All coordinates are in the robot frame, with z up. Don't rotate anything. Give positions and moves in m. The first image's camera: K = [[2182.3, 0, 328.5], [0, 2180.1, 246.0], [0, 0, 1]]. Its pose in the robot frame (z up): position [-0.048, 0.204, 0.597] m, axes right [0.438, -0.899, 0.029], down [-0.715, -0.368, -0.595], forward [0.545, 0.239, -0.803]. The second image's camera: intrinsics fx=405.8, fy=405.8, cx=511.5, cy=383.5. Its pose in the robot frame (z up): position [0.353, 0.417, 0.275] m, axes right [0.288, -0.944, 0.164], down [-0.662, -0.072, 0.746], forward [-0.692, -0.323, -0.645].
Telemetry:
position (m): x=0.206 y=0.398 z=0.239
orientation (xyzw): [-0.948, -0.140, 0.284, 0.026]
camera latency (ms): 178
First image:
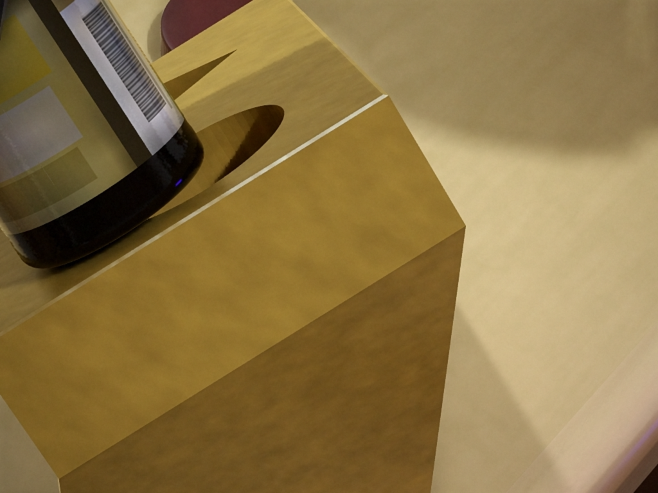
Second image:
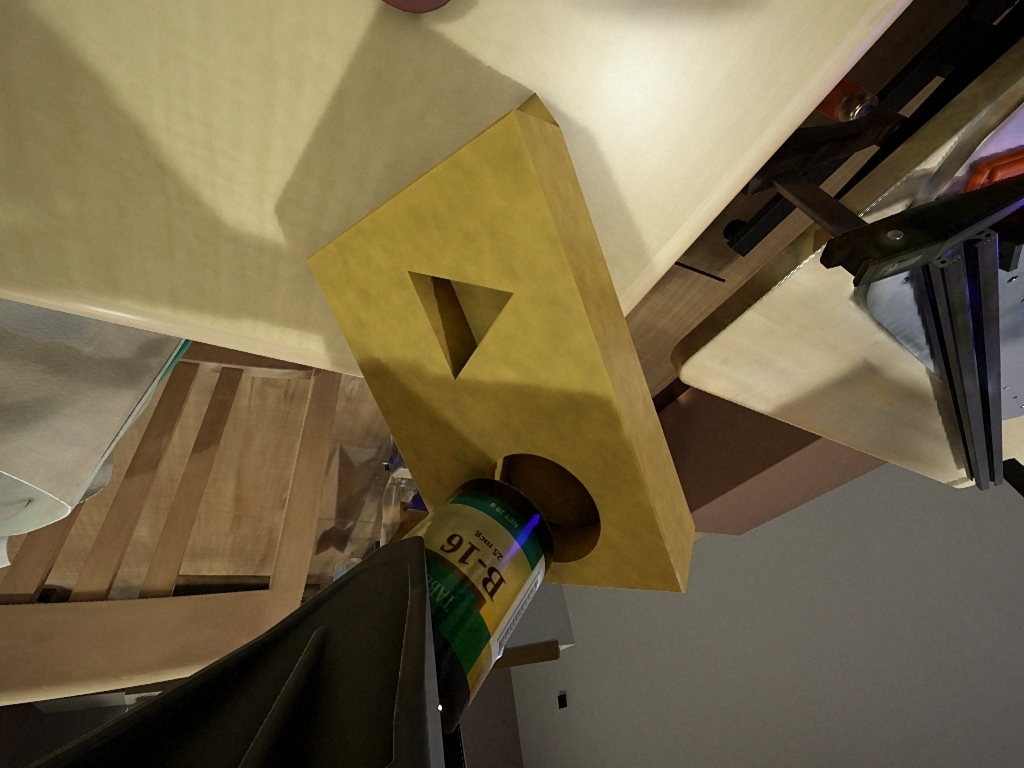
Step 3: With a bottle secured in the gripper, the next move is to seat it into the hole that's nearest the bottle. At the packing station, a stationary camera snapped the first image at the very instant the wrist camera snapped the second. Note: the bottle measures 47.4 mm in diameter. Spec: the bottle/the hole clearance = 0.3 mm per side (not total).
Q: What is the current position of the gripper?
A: x=0.206 y=0.398 z=0.239
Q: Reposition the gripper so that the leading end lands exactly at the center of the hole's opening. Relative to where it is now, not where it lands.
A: x=0.018 y=-0.008 z=0.002
